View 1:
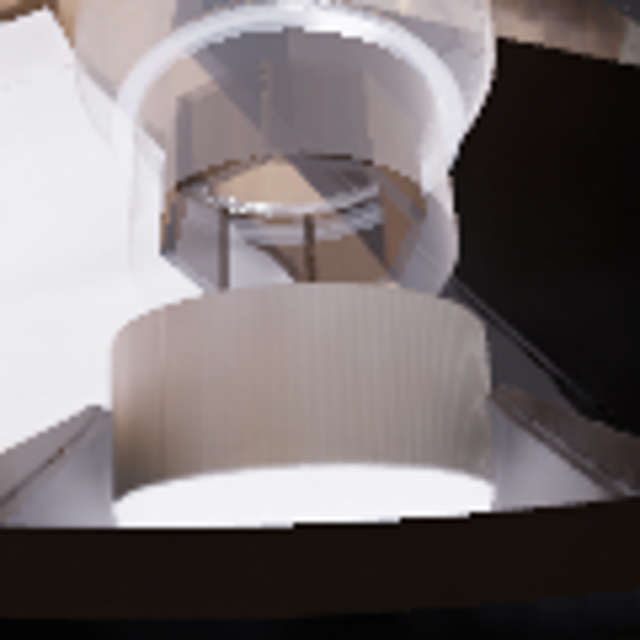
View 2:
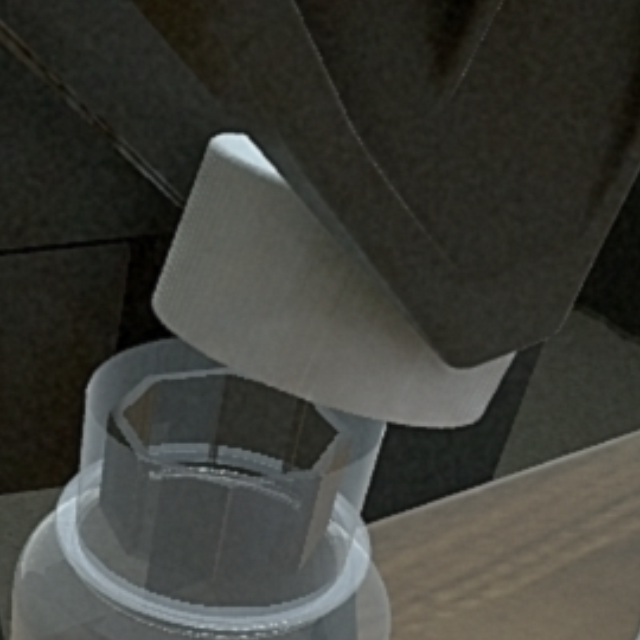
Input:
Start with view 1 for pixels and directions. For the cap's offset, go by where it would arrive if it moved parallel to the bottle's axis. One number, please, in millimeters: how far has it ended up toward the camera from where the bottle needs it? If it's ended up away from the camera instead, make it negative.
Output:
-10.1 mm
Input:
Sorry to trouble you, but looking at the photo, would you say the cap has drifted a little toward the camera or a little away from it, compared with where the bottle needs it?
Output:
away
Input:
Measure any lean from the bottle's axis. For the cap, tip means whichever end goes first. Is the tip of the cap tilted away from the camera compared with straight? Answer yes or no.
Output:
no
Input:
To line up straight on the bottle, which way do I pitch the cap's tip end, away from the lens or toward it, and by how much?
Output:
Away from the lens, 16°
